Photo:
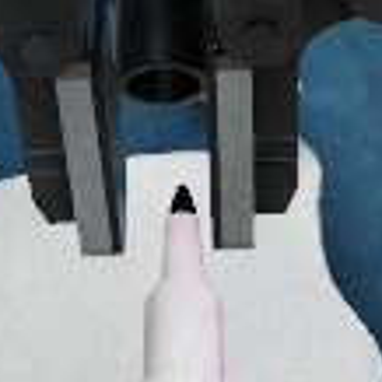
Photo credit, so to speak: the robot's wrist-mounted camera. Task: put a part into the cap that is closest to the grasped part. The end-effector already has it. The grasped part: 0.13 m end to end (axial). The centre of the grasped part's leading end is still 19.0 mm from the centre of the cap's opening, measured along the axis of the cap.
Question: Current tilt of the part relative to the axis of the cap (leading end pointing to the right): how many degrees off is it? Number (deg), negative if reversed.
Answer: 1
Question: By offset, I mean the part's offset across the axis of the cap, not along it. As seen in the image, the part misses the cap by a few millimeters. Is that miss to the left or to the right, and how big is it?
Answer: To the right, 2.7 mm
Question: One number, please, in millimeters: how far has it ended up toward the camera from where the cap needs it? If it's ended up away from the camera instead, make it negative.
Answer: +2.7 mm
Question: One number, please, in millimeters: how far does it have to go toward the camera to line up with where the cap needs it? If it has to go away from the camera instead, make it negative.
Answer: -2.7 mm
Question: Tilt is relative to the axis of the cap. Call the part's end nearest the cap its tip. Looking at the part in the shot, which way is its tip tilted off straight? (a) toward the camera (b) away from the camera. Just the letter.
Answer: b
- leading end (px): (182, 186)
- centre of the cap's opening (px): (163, 86)
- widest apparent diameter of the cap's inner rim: 76 px
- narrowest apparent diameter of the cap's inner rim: 34 px
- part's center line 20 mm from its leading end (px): (183, 303)
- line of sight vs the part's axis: 61 degrees
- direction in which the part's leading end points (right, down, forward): [0.02, -0.84, 0.54]
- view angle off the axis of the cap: 63 degrees
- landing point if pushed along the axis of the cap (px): (179, 78)
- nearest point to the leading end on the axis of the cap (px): (165, 193)
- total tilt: 6 degrees
